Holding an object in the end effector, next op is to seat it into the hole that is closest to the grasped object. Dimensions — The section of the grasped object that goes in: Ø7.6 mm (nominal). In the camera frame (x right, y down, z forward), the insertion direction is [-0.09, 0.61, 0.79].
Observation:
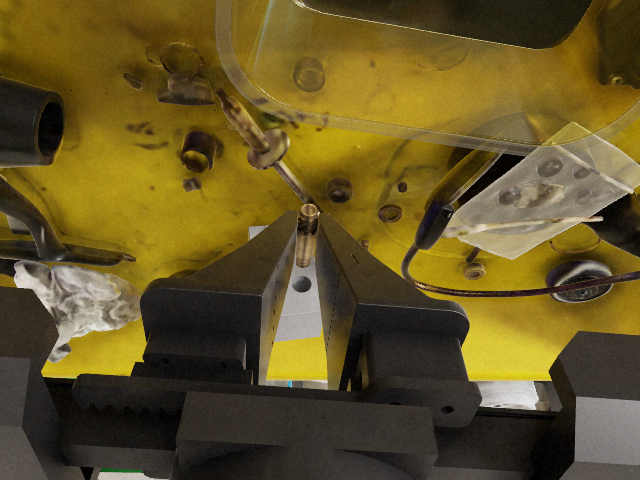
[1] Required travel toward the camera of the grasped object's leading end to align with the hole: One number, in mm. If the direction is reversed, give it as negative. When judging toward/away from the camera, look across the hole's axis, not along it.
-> 3.2
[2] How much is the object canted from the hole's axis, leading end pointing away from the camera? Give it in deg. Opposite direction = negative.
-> 0.7
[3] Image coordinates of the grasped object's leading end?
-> (302, 261)
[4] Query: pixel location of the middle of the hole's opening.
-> (301, 284)
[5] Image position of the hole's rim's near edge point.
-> (300, 292)
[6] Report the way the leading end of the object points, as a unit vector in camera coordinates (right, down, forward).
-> [-0.10, 0.60, 0.80]
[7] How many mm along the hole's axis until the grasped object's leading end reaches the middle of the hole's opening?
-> 12.4 mm
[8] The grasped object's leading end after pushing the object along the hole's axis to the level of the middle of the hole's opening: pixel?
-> (301, 277)
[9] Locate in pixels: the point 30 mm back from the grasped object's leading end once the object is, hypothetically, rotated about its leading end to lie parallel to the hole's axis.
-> (307, 214)
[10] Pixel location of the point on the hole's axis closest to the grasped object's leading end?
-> (303, 267)
